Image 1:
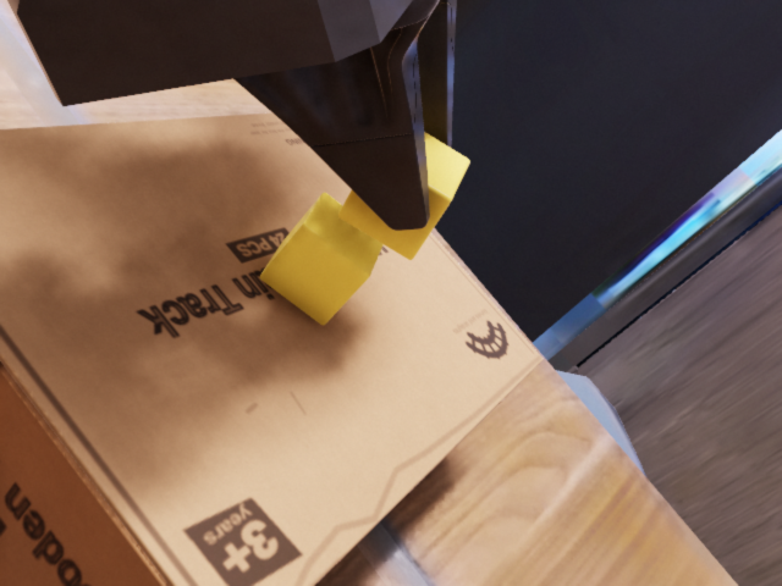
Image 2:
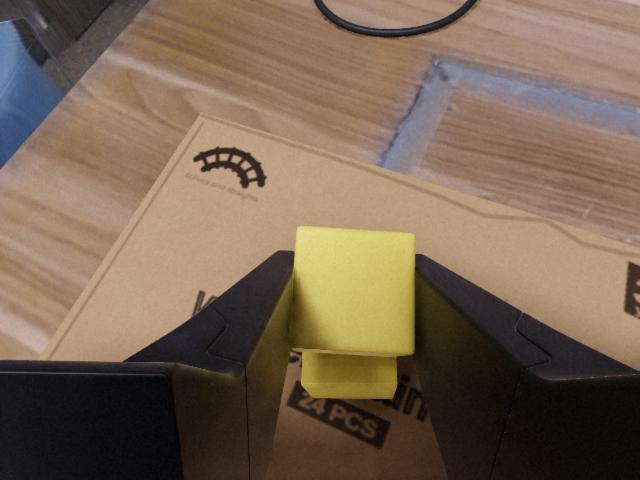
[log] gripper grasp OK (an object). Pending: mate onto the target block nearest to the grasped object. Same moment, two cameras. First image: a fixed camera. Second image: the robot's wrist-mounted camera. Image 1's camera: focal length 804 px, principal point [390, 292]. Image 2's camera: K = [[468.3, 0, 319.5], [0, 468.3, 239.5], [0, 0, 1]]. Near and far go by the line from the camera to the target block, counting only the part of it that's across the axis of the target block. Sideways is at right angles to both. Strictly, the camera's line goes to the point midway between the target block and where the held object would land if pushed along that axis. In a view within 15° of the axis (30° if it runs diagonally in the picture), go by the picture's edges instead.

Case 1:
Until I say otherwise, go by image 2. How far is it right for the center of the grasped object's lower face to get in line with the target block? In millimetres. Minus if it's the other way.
0.5

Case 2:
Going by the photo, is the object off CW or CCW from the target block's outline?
It's off 2° CW.

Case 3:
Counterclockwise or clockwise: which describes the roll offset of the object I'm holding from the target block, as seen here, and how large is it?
Clockwise, 2°.

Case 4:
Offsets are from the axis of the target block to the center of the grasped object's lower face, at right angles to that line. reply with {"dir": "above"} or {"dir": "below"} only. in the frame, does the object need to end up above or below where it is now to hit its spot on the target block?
{"dir": "below"}

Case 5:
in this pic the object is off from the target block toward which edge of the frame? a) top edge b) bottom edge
a

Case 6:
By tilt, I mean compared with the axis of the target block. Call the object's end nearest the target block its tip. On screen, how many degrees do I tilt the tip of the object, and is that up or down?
10°, down

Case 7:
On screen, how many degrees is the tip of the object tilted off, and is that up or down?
10°, up

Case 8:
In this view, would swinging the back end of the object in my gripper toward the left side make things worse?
No

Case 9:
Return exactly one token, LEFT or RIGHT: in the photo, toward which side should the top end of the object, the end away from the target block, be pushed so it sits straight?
LEFT
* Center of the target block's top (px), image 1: [346, 231]
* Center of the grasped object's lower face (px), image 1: [386, 218]
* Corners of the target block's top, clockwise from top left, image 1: [324, 189], [386, 239], [370, 277], [302, 223]
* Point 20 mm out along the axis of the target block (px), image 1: [385, 187]
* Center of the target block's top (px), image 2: [348, 339]
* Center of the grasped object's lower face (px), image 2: [343, 303]
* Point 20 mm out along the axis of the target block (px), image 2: [344, 319]
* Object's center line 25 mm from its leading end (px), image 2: [354, 287]
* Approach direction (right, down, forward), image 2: [0.10, 0.42, 0.90]
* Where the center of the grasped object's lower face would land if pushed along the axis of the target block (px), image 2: [346, 316]
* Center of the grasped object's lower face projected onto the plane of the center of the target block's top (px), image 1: [363, 243]
